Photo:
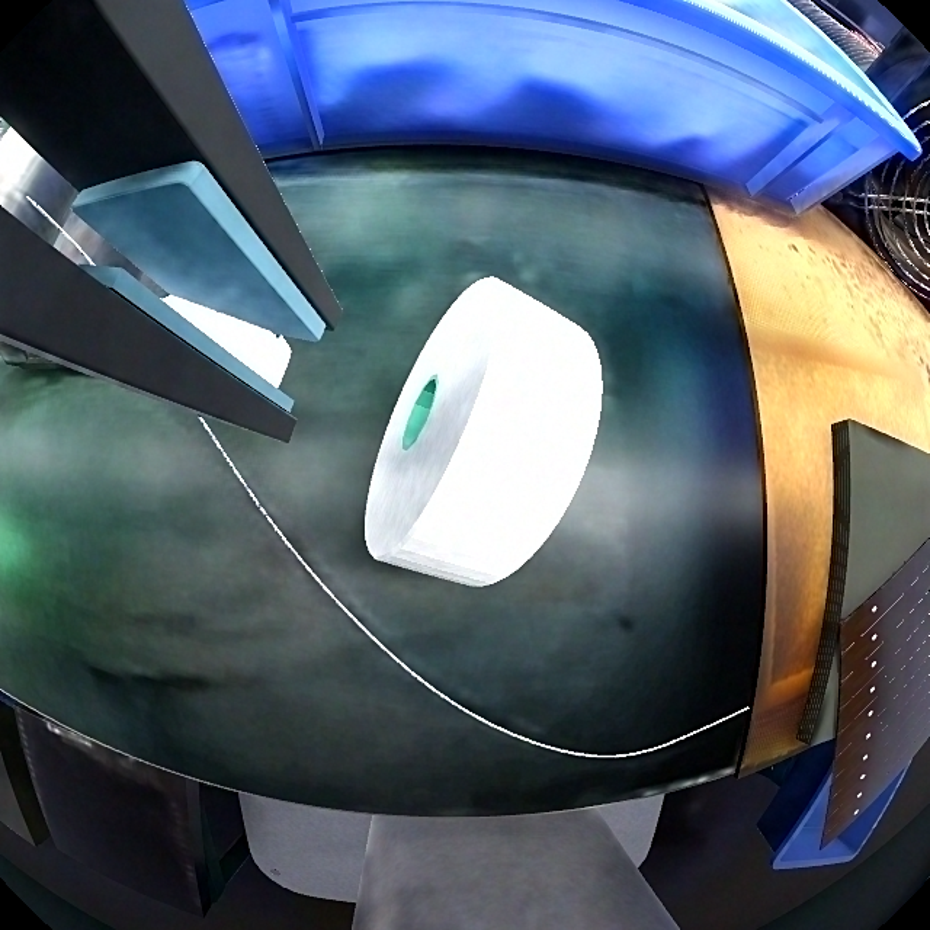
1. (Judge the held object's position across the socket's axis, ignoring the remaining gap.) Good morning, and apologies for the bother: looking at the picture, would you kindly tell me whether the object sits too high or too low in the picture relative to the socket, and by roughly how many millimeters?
Too low, by 2.6 mm

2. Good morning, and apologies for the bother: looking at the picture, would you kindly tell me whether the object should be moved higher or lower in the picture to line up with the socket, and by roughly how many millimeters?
Higher, by 2.6 mm

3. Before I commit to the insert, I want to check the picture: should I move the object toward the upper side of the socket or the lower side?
Move it toward the upper side in the picture.
